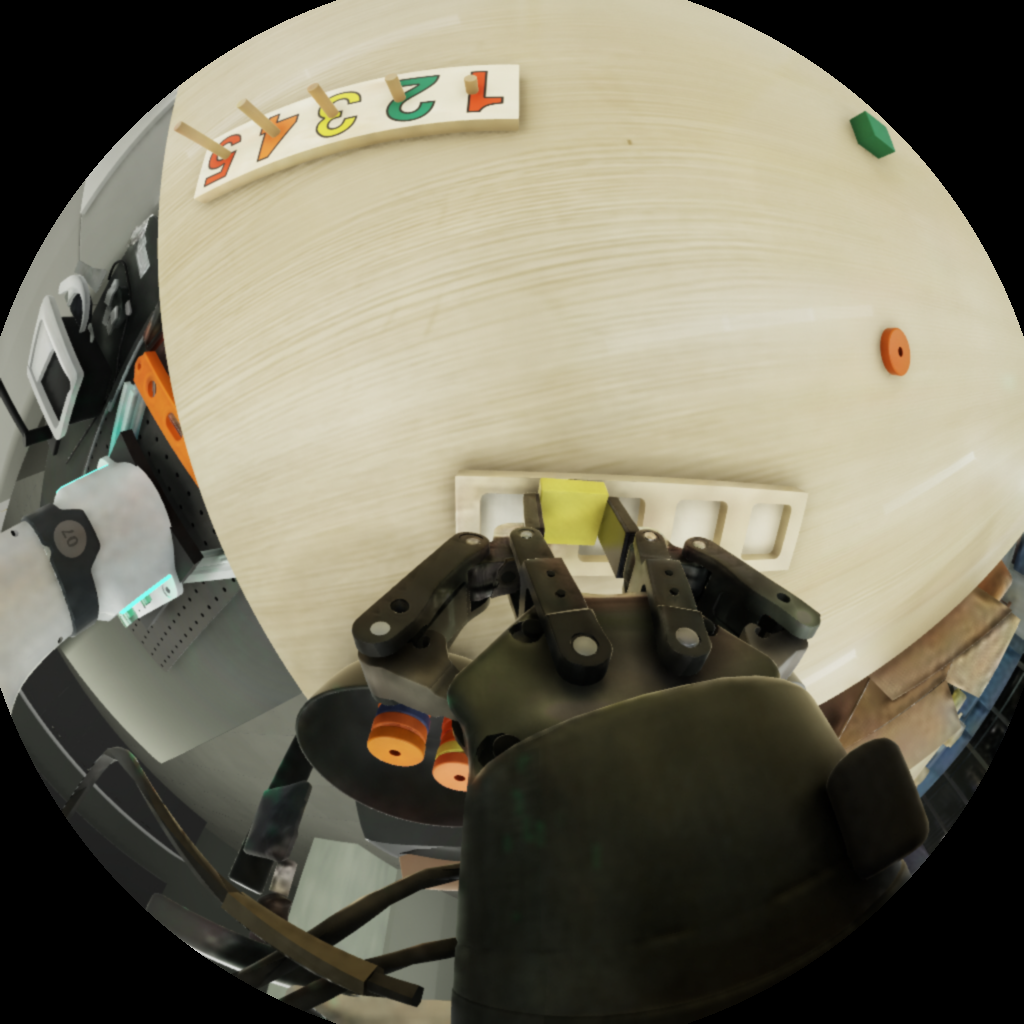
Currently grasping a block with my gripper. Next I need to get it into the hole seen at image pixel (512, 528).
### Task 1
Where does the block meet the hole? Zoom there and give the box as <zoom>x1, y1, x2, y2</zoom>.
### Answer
<zoom>420, 290, 700, 570</zoom>
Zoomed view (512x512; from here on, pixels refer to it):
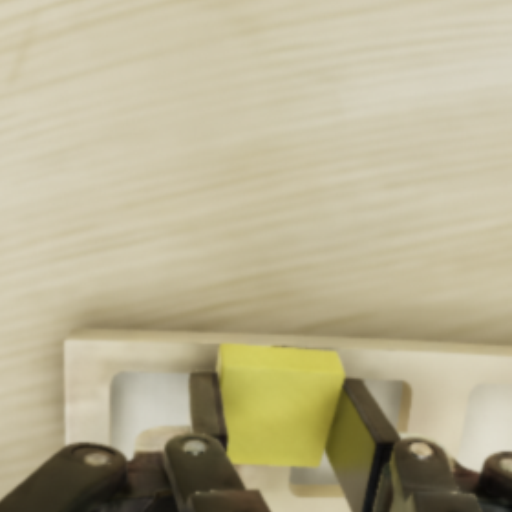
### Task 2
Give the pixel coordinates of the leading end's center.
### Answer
[269, 395]
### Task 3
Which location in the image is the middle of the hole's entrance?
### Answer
[169, 436]
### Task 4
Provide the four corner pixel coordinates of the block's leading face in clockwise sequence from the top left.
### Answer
[219, 340], [338, 349], [313, 442], [205, 437]
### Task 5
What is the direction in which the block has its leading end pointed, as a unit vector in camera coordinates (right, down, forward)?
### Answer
[-0.01, -0.61, 0.79]
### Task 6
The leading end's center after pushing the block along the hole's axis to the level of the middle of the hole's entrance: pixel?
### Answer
[266, 387]
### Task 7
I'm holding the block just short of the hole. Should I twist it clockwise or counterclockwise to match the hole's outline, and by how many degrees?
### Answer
Counterclockwise, 2 degrees.
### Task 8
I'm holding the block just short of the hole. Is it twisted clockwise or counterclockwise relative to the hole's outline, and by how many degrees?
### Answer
Clockwise, 2 degrees.
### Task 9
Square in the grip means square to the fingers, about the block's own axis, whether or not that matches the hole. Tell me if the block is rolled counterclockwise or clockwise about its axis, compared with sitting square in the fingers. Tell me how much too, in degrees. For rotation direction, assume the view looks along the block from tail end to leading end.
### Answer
clockwise, 2°
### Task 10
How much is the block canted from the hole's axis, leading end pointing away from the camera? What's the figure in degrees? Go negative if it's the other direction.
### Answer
-19
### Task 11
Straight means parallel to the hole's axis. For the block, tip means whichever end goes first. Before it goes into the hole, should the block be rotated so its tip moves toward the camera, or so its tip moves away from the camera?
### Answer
It should be rotated so its tip moves away from the camera.
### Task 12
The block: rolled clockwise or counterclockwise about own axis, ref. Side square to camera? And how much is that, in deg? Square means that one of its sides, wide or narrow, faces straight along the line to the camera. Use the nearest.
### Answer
clockwise, 19°
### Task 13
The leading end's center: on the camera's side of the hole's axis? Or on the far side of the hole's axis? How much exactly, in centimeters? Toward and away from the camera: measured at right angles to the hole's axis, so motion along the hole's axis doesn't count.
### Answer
camera's side, 0.83 cm
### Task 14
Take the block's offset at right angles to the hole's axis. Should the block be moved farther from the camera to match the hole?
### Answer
Yes
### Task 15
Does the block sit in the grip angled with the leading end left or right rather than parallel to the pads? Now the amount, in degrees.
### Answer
0°
